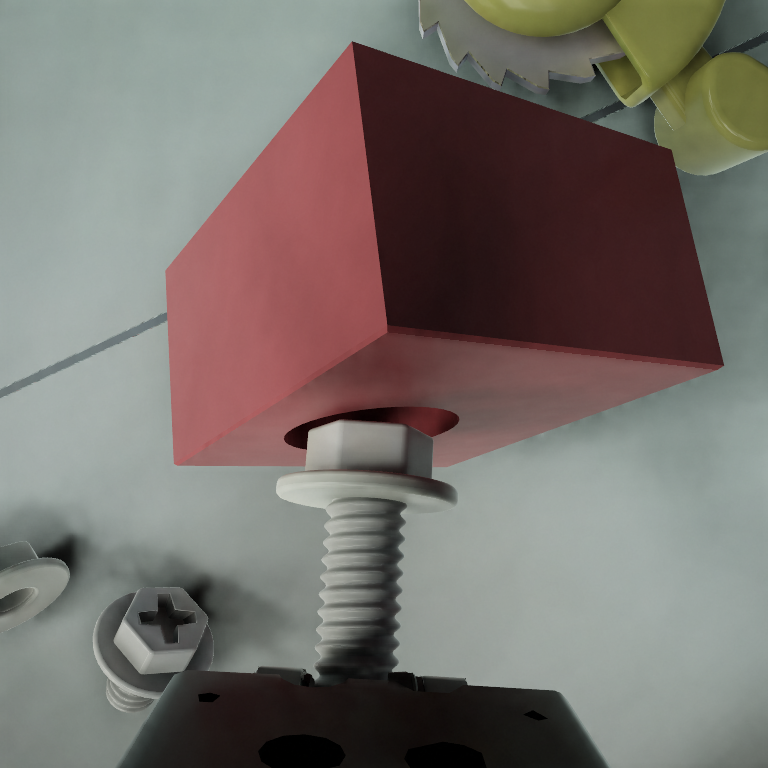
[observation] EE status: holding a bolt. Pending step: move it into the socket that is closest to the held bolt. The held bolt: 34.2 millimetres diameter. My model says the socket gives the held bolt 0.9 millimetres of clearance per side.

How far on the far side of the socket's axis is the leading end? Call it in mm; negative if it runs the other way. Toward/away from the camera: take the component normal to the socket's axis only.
-9.1

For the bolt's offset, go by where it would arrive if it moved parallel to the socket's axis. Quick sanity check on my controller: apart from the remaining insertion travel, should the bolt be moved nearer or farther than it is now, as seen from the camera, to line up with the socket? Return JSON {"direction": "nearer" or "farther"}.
{"direction": "farther"}

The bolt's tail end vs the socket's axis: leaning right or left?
Left

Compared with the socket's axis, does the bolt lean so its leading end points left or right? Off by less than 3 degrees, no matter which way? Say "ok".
Right

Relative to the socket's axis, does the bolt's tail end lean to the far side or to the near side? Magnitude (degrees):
0 degrees

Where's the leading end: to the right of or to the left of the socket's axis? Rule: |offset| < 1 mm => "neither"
neither
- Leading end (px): [371, 431]
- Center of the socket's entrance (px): [372, 430]
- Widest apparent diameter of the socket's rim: 176 px
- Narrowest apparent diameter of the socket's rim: 40 px
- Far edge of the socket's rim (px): [374, 448]
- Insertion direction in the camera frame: [-0.11, -0.95, 0.28]
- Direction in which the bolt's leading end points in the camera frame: [0.06, -0.96, 0.27]
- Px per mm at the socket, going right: 4.9
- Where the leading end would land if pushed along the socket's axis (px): [370, 420]
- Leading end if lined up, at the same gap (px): [373, 441]
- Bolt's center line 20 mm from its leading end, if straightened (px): [383, 535]
